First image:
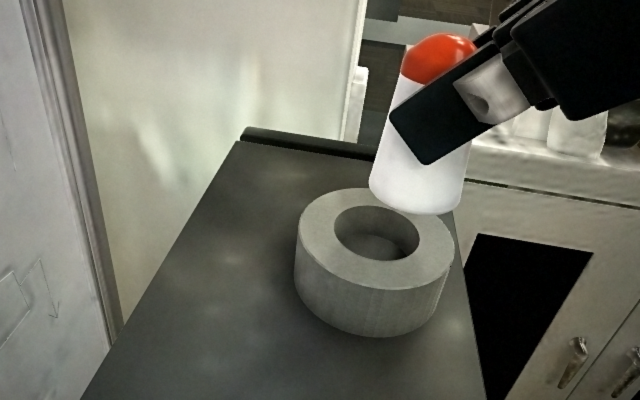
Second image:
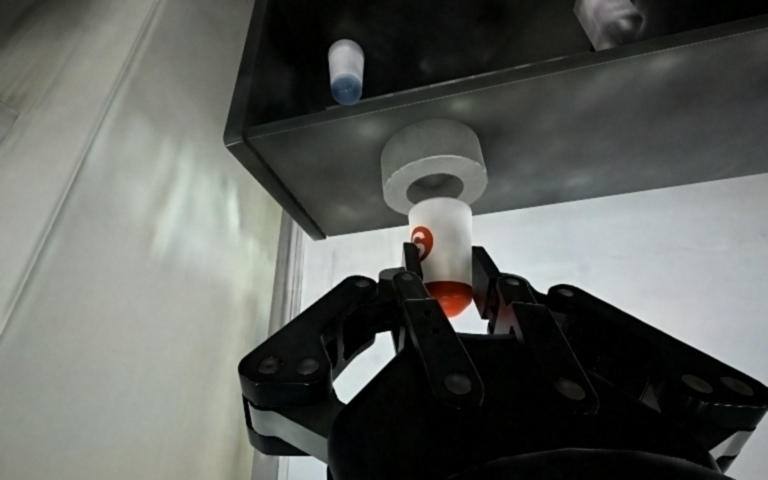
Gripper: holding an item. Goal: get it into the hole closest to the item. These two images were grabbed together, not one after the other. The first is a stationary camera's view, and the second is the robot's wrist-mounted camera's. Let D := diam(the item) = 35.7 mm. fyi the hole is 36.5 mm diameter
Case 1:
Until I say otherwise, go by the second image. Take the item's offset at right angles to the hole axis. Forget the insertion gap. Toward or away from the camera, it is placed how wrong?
Too much toward the camera
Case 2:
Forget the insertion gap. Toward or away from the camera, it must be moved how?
Away from the camera
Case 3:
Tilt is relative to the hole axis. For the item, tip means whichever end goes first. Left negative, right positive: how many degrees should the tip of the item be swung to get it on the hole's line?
-5°
